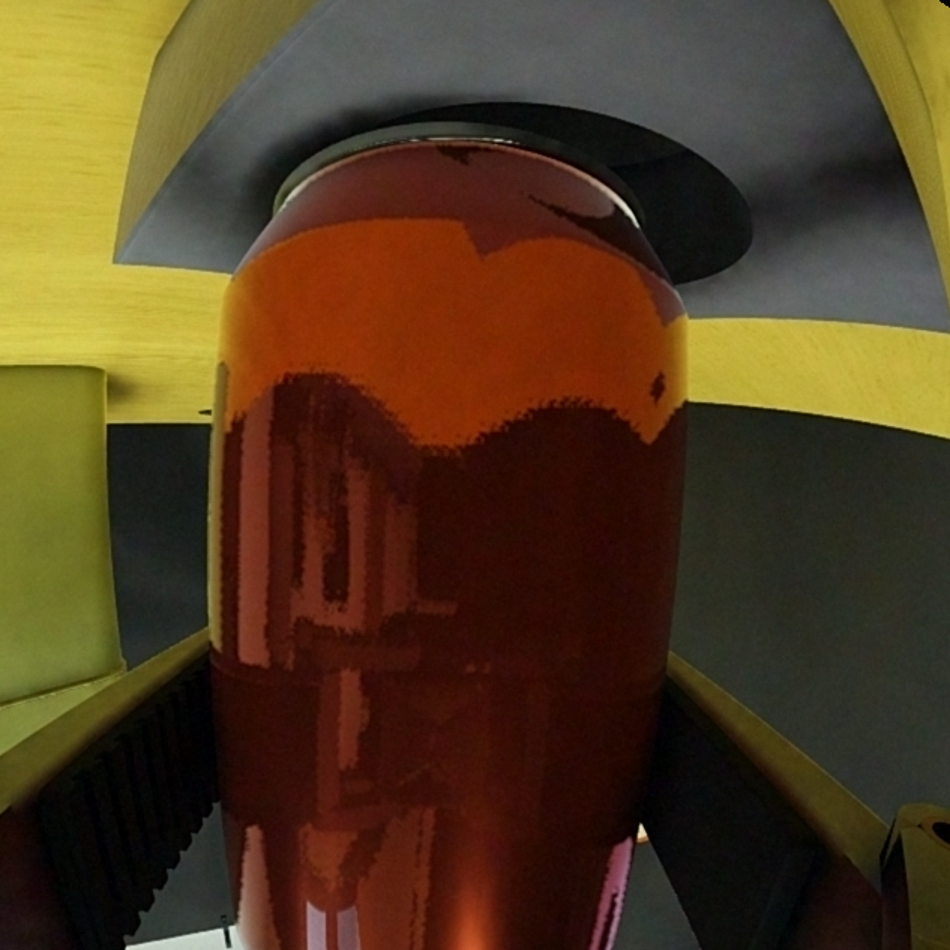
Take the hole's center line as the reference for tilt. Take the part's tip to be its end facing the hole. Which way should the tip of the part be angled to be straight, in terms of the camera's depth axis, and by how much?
Toward the camera, 4°
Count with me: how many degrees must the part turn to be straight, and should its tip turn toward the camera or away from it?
4 degrees, toward the camera.
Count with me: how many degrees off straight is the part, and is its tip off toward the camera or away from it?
4 degrees, away from the camera.
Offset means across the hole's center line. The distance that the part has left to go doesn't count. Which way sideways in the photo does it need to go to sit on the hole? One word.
right
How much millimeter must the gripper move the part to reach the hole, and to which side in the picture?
10.2 mm to the right
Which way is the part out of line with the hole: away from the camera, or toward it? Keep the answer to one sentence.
It is out of line toward the camera.
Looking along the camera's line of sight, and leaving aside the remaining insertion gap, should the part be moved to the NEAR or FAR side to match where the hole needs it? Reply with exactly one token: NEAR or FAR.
FAR
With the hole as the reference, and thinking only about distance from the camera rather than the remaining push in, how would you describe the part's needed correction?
Further from the camera
